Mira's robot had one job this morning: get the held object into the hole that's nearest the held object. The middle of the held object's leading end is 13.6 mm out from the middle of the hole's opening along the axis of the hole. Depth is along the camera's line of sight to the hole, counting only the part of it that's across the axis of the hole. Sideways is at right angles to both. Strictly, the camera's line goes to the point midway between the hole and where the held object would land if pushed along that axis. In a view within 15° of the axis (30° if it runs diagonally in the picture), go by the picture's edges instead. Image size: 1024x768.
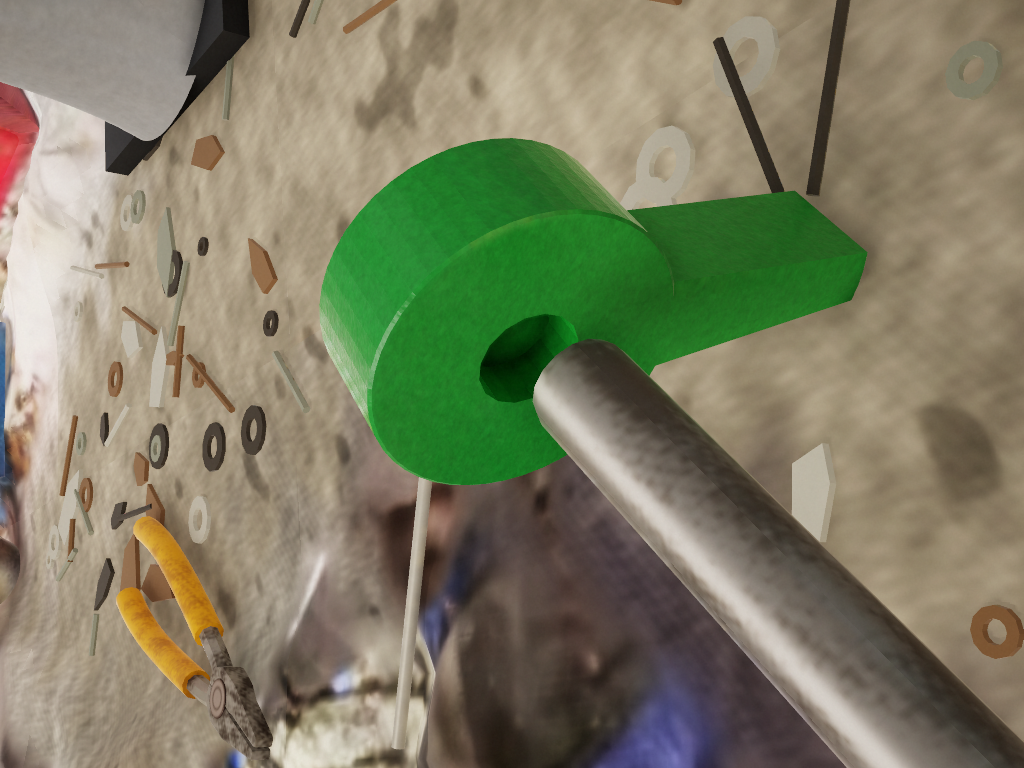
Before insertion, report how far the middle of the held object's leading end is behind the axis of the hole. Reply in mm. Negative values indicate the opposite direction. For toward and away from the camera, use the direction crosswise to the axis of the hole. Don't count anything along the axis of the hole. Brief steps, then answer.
Leading end at (574, 379), hole at (529, 359)
Gap along the axis ≈ 13.6 mm
Pushed straight in, it lands at (543, 339)
Its miss has a component of 7.2 px toward the viewer
Scale that way ≈ 3.19 px/mm
Offset = 7.2 / 3.19 = 2.3 mm
=> -2.3
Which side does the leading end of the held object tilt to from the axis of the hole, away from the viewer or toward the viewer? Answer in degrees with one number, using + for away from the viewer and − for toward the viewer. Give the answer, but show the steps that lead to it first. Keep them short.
If it were straight, the held object would be seen about 50° from end-on
It's seen about 54° from end-on
Its back end leans 54 - 50 = 4° away from the viewer, so its leading end points toward the viewer
=> -4
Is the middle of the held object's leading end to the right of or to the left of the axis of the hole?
right
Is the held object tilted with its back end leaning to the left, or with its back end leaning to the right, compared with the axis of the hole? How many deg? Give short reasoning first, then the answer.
Leading end at (574, 379)
50 mm back along its center line: (735, 547)
If it were straight, that would be at (711, 556)
The difference has a component of 24.9 px to the right
At about 5.78 px/mm, that's 24.9 / 5.78 = 4.3 mm
Its back end leans asin(4.3 / 50) = 5° that way, so its leading end points to the left
=> right, 5°
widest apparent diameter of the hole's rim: 111 px
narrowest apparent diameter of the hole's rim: 73 px
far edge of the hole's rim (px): (551, 387)
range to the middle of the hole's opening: 24.6 cm
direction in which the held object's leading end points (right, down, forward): [-0.53, -0.59, 0.61]
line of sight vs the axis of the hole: 48°
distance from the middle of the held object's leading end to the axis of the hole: 5.4 mm
